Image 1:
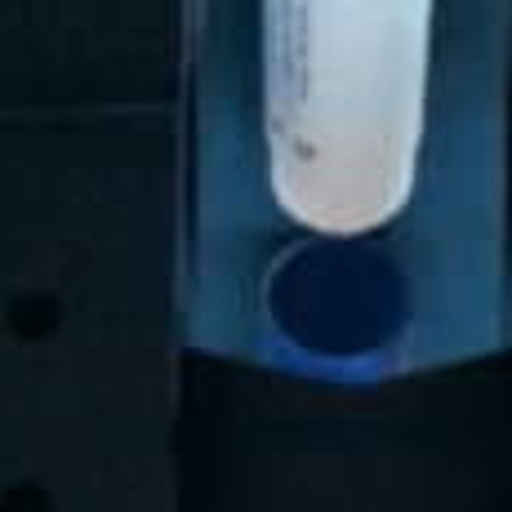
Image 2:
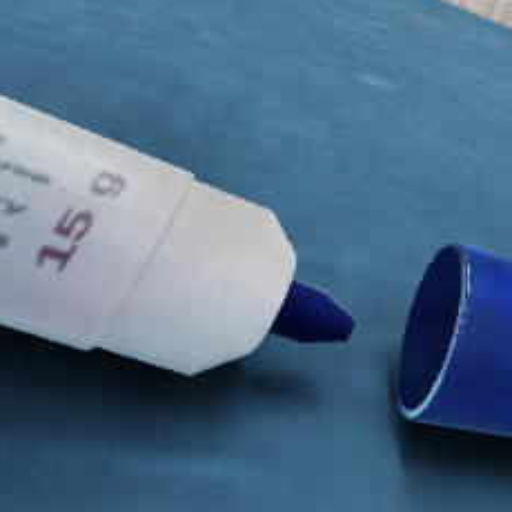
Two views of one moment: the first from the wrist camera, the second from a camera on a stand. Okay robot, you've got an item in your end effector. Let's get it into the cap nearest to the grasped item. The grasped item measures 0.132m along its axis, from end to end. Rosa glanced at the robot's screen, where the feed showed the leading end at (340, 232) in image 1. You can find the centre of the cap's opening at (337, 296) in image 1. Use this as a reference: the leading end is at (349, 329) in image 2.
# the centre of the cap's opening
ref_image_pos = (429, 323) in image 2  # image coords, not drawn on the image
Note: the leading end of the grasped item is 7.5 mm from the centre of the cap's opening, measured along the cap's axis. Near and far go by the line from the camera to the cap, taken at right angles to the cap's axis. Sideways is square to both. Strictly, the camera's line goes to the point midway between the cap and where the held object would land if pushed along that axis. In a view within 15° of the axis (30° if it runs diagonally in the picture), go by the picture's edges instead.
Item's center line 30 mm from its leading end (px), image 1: (345, 67)
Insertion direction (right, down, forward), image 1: [-0.09, 0.69, 0.72]
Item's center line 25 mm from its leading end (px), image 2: (89, 235)
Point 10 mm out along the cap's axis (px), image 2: (335, 299)
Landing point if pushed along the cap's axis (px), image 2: (419, 345)
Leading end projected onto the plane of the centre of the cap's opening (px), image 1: (339, 275)
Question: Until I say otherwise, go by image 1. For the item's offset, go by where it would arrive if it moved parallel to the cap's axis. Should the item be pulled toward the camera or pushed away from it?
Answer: pulled
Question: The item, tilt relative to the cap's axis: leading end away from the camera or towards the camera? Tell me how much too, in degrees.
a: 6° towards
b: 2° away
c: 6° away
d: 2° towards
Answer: c
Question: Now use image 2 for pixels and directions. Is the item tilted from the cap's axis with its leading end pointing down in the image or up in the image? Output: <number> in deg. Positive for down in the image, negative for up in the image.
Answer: 5
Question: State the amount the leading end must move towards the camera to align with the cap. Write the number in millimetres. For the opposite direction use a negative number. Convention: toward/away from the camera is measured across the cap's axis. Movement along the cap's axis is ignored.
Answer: 1.3
